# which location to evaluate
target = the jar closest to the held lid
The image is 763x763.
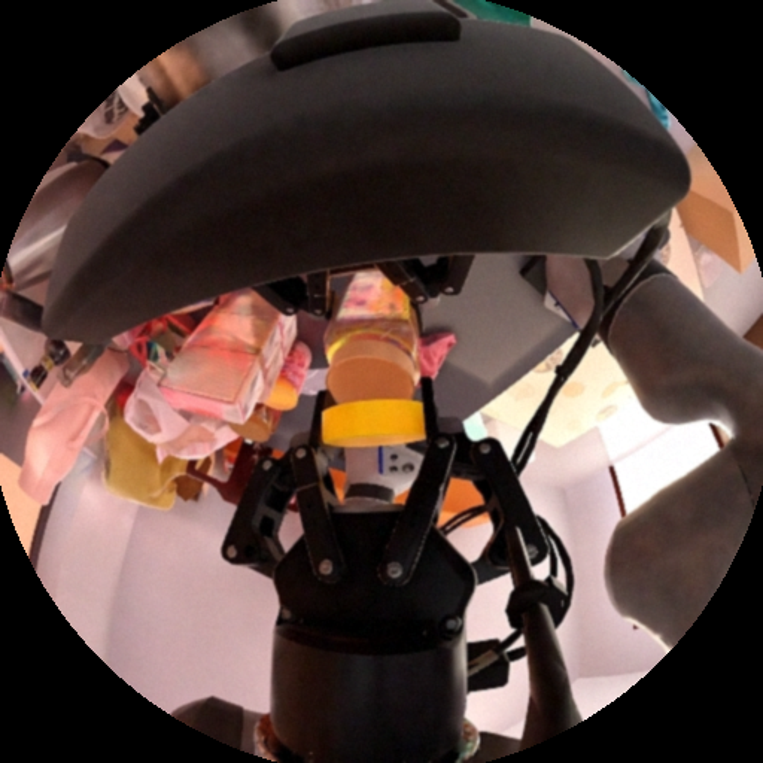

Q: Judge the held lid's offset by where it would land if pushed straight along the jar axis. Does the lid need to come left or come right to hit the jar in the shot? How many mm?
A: Left, 4.9 mm
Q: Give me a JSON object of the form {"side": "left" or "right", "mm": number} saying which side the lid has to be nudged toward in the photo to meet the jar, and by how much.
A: {"side": "left", "mm": 4.9}
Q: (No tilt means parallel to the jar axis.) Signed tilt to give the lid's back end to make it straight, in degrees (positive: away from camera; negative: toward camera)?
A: -23°
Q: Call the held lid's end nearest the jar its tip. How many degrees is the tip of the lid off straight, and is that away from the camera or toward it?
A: 23°, toward the camera
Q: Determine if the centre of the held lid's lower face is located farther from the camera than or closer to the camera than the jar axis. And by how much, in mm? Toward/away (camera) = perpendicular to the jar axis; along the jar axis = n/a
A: Closer, 0.9 mm
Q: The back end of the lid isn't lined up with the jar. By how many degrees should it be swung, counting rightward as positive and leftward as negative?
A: -10°
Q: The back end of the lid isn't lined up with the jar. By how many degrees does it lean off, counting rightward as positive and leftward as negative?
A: +10°
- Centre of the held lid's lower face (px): (375, 413)
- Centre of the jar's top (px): (369, 389)
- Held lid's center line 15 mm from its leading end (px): (377, 440)
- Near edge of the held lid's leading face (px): (382, 399)
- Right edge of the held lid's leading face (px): (427, 410)
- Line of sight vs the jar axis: 50°
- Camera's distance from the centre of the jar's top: 16.2 cm
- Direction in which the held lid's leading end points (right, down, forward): [-0.07, -0.95, 0.31]
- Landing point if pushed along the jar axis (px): (378, 389)
